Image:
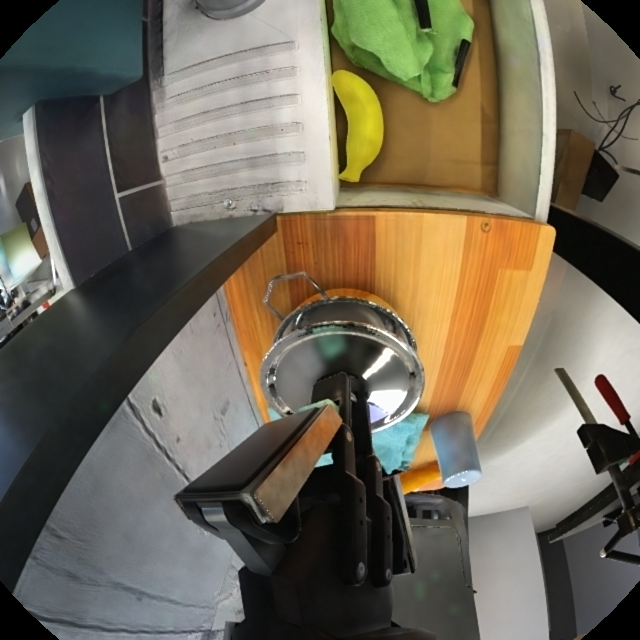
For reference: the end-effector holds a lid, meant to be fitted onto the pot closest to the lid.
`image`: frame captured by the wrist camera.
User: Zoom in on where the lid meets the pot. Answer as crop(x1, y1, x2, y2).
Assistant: crop(190, 160, 500, 470)
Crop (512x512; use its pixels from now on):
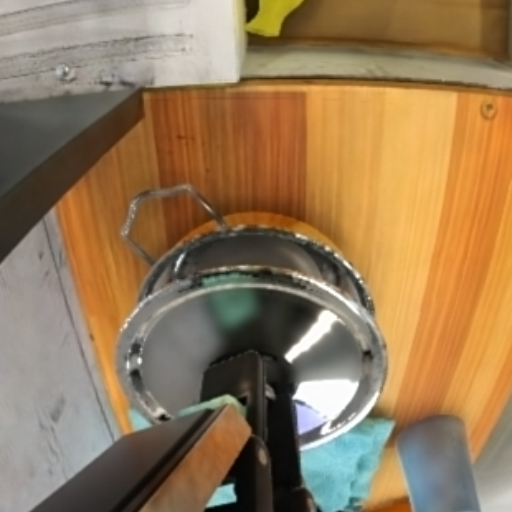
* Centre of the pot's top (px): (254, 334)
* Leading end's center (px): (250, 376)
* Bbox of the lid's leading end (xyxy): [134, 281, 367, 442]
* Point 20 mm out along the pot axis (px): (252, 369)
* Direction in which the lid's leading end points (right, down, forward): [0.09, -0.55, 0.83]
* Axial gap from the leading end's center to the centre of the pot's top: 25.6 mm
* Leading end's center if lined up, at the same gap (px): (251, 380)
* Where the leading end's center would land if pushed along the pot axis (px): (253, 329)
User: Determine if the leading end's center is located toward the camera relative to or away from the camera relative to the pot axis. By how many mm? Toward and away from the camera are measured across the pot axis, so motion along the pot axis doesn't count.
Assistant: 2.6 mm toward
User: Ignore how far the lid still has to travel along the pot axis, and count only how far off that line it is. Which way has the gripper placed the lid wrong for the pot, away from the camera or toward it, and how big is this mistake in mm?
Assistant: Toward the camera, 2.6 mm.
